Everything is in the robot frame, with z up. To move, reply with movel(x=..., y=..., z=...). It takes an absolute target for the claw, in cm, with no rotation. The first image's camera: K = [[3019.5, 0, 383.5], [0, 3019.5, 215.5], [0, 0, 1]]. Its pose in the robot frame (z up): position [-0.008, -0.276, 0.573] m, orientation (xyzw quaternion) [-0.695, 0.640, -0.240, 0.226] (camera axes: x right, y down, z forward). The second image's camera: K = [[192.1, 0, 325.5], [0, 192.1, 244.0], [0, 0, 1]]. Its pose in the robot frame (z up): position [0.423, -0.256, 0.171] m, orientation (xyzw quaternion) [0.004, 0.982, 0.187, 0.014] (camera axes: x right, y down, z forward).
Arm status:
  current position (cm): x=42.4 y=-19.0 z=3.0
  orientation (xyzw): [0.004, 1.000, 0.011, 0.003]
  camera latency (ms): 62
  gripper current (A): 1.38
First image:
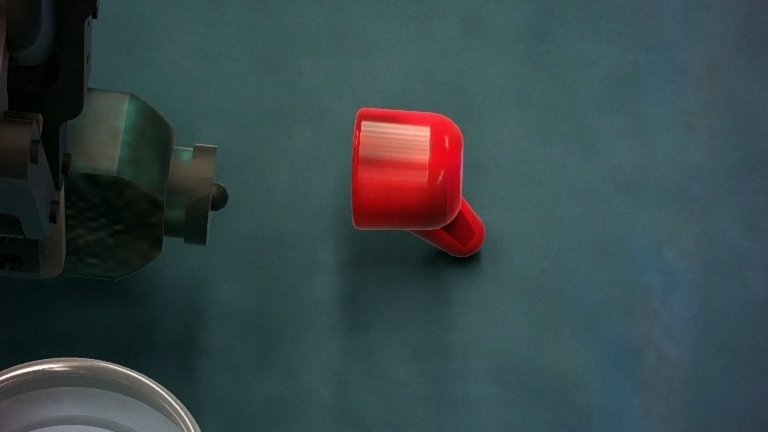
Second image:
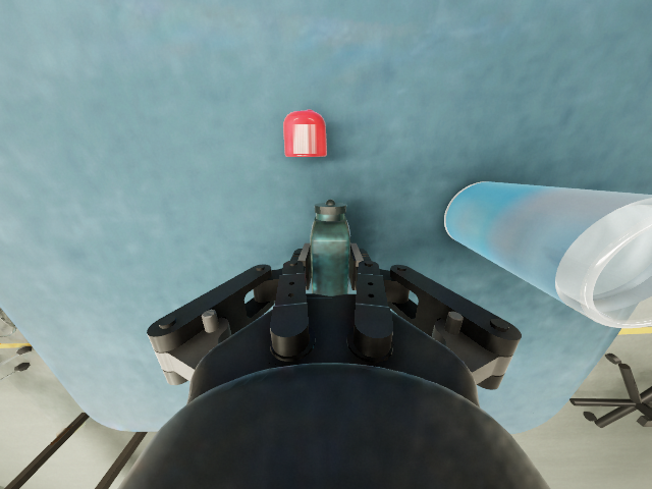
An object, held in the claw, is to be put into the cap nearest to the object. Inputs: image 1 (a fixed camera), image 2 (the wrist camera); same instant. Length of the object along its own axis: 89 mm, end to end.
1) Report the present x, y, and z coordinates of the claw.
x=42.4 y=-19.0 z=3.0
